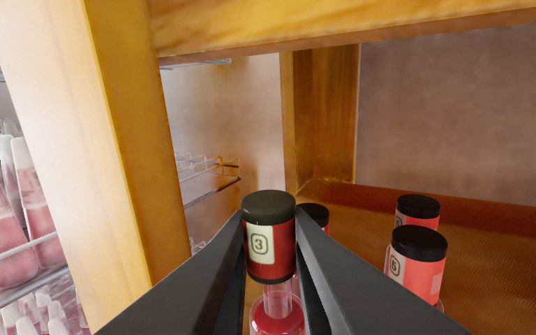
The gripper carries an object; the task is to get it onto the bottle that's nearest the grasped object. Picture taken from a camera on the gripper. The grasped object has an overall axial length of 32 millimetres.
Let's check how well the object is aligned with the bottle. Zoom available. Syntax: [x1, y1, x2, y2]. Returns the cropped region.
[190, 145, 380, 335]
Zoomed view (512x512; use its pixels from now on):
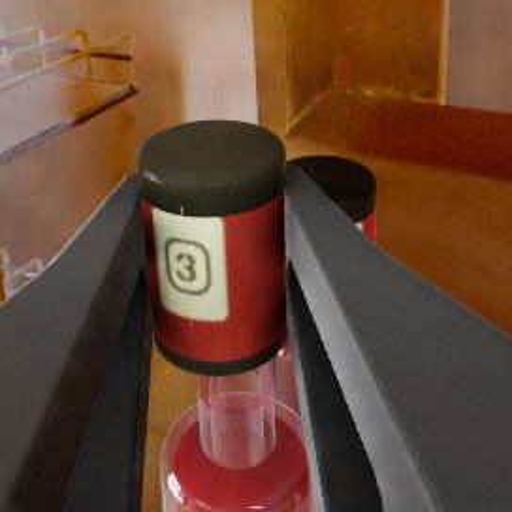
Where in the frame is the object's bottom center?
(221, 327)
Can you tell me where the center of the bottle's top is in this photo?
(235, 384)
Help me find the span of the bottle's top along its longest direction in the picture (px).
77 px
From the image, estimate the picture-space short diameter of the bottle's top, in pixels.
56 px
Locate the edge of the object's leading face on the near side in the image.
(223, 376)
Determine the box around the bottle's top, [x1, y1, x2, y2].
[196, 357, 273, 414]
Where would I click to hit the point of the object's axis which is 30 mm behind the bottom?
(210, 157)
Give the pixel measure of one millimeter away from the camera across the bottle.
4.3
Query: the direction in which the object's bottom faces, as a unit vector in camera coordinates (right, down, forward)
[0.05, 0.95, 0.31]
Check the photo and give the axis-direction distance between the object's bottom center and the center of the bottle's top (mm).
13.8 mm
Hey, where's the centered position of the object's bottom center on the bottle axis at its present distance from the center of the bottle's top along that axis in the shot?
(231, 316)
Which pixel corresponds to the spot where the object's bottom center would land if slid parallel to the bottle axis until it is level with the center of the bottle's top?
(225, 396)
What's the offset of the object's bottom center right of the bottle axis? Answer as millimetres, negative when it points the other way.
-1.8
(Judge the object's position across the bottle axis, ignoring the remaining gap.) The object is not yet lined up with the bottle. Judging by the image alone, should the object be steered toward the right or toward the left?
Toward the right
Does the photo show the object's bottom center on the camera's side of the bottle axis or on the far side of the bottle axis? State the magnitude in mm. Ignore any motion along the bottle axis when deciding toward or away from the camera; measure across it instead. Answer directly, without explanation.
camera's side, 2.6 mm
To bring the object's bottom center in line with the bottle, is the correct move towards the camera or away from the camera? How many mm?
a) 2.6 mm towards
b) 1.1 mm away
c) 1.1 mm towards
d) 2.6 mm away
d
